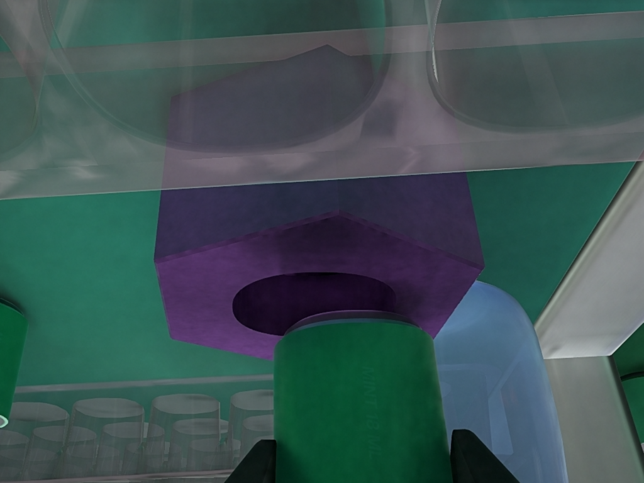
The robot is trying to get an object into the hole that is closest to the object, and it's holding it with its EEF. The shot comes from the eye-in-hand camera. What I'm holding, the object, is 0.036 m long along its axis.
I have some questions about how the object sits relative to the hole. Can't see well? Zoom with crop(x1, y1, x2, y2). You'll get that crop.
crop(160, 93, 550, 483)
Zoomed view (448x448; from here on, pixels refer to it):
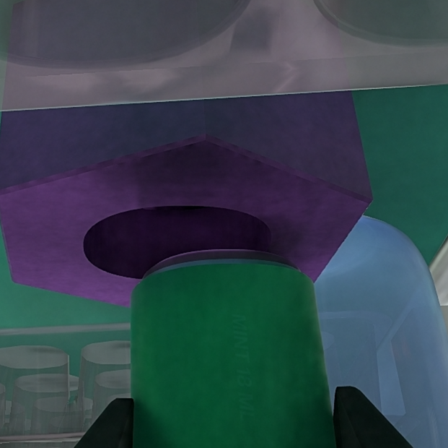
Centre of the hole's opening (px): x=177, y=246
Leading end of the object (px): x=219, y=272
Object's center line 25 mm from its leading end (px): x=230, y=424
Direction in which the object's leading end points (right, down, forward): [-0.04, -0.86, 0.51]
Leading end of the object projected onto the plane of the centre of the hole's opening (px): x=218, y=253
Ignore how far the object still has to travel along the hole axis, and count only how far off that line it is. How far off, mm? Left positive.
-7 mm
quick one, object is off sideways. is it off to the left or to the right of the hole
to the right
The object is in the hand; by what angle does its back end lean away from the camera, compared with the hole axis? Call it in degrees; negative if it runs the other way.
0.2
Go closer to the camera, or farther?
Closer.
